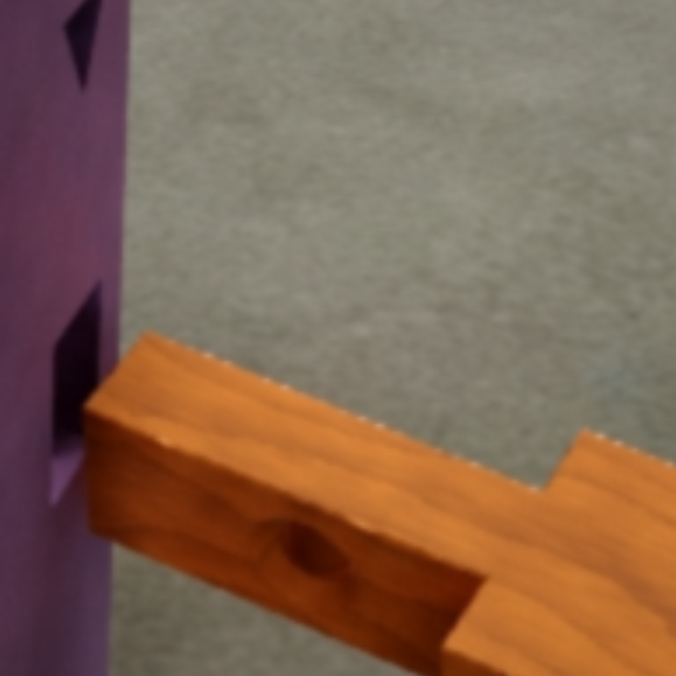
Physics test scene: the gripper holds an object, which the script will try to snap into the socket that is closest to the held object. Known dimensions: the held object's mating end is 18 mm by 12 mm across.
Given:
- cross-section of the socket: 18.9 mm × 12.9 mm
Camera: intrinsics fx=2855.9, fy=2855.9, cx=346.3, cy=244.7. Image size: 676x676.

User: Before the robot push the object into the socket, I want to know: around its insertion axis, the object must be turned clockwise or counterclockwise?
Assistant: Clockwise
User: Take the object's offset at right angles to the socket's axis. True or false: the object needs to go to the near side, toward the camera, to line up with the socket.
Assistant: True
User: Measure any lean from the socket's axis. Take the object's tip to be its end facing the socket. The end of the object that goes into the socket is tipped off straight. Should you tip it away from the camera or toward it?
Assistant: toward
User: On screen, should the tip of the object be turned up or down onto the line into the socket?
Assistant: down
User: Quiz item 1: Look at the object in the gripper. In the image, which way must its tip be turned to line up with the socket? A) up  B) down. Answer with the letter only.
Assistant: B
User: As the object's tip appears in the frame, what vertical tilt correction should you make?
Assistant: Tip tilted down
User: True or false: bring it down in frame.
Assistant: False
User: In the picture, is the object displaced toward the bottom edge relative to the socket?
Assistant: Yes
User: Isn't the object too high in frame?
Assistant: No
